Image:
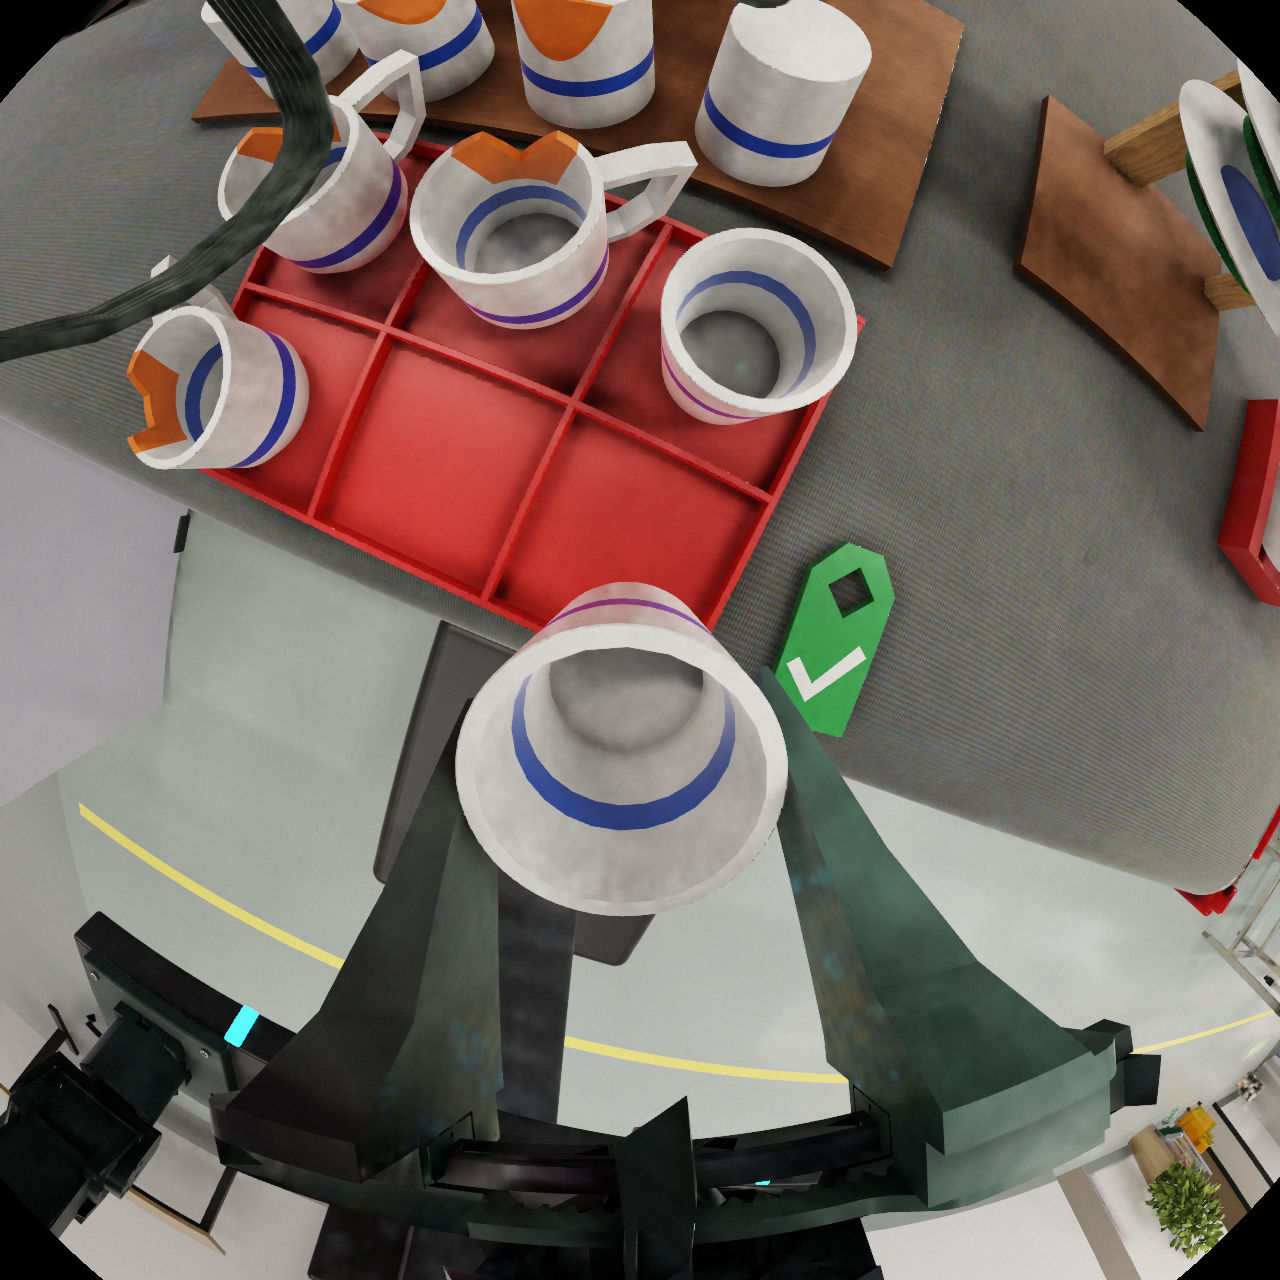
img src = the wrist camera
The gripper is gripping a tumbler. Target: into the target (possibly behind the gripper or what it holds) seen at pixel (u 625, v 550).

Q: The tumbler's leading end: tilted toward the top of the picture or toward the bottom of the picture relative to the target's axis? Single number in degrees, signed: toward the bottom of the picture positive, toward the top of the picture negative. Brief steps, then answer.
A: Leading end at x=626, y=665
50 mm back along its center line: x=622, y=746
If it were straight, that would be at x=626, y=748
The difference has a component of 2.1 px toward the top of the picture
At about 5.05 px/mm, that's 2.1 / 5.05 = 0.4 mm
Its rear end leans asin(0.4 / 50) = 0° that way
Answer: 0
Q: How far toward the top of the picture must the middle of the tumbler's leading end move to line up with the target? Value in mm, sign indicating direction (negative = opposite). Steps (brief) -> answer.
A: Leading end at x=626, y=665, target at x=625, y=550
Gap along the axis ≈ 57.1 mm
Pushed straight in, it lands at x=627, y=617
Its miss has a component of 67.5 px toward the bottom of the picture
Scale that way ≈ 2.8 px/mm
Offset = 67.5 / 2.8 = 24.1 mm
Answer: 24.1
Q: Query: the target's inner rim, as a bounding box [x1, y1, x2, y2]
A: [486, 407, 769, 687]
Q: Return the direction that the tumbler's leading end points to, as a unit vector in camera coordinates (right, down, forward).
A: [-0.01, -0.25, 0.97]
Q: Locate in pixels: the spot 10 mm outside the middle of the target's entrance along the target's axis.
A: x=625, y=553
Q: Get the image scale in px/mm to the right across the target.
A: 2.9
